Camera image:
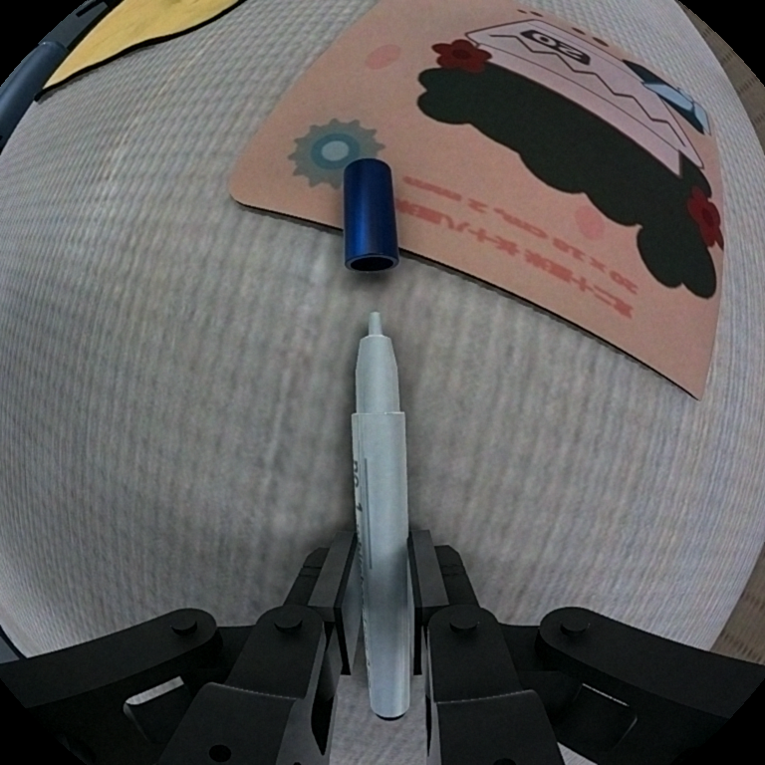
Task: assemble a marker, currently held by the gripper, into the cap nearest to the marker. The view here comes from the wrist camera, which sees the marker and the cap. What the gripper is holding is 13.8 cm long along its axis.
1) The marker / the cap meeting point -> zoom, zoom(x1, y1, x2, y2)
zoom(250, 210, 450, 410)
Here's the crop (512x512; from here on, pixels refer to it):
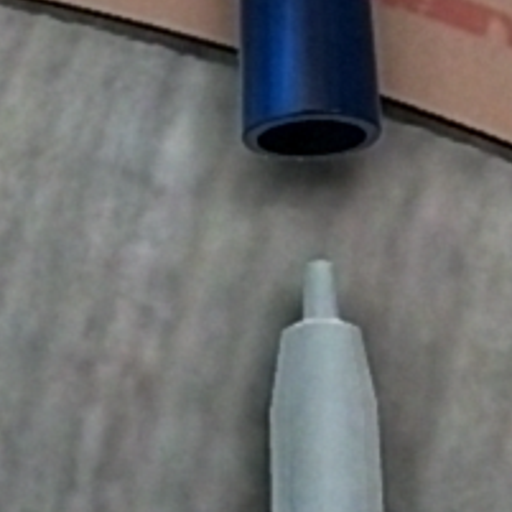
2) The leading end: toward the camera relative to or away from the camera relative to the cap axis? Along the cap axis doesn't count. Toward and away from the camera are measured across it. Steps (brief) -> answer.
Leading end at (318, 264), cap at (311, 139)
Gap along the axis ≈ 13.1 mm
Pushed straight in, it lands at (312, 146)
Its miss has a component of 7.1 px away from the camera
Scale that way ≈ 3.09 px/mm
Offset = 7.1 / 3.09 = 2.3 mm
So: Away
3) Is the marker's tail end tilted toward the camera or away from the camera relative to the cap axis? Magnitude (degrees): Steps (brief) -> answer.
If it were straight, the marker would be seen about 79° from end-on
It's seen about 74° from end-on
Its tail end leans 79 - 74 = 5° toward the camera, so its leading end points away from the camera
So: 5° toward
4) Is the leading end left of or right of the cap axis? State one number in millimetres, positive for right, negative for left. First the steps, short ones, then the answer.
Leading end at (318, 264), cap at (311, 139)
Gap along the axis ≈ 13.1 mm
Pushed straight in, it lands at (312, 146)
Its miss has a component of 0.7 px right
Scale that way ≈ 9.47 px/mm
Offset = 0.7 / 9.47 = 0.1 mm
So: 0.1
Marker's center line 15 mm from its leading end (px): (323, 407)
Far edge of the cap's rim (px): (312, 156)
